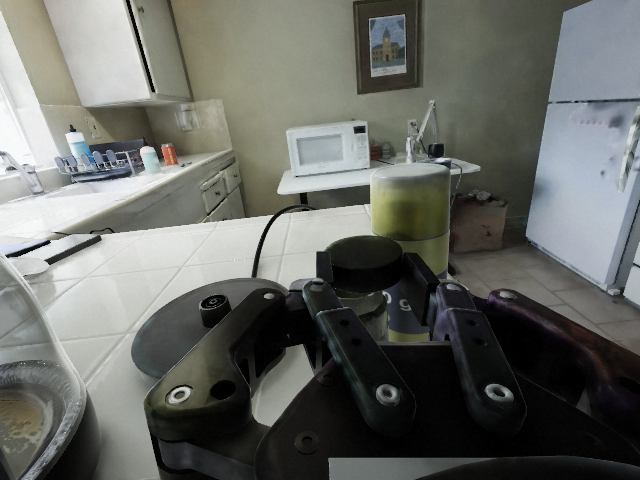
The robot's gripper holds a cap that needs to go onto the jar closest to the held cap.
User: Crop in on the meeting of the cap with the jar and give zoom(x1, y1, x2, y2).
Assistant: zoom(320, 200, 470, 350)
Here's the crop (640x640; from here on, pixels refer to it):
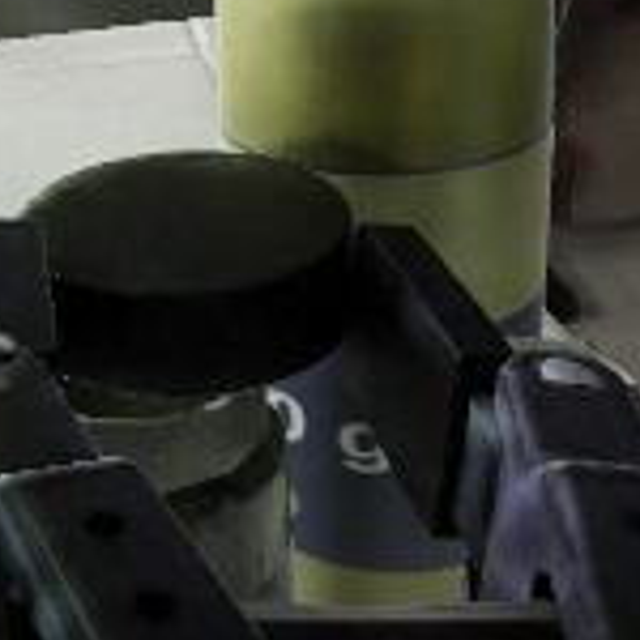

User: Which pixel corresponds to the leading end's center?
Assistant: (184, 310)

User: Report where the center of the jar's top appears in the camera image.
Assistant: (136, 352)

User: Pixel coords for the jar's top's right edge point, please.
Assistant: (269, 344)

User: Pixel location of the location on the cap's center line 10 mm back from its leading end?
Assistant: (180, 243)

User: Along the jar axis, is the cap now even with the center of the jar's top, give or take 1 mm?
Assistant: No

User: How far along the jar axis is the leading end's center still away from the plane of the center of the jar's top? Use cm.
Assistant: 1.33 cm

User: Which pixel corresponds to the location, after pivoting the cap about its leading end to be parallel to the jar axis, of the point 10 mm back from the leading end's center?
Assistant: (180, 243)

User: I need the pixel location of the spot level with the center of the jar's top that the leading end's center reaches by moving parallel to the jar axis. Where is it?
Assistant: (190, 394)

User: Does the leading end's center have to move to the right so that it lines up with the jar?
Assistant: No

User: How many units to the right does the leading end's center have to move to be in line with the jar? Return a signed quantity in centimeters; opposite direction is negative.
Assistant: -0.71

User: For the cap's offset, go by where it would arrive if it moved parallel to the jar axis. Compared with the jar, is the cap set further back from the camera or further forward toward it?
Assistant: Further forward

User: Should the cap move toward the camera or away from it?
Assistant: away
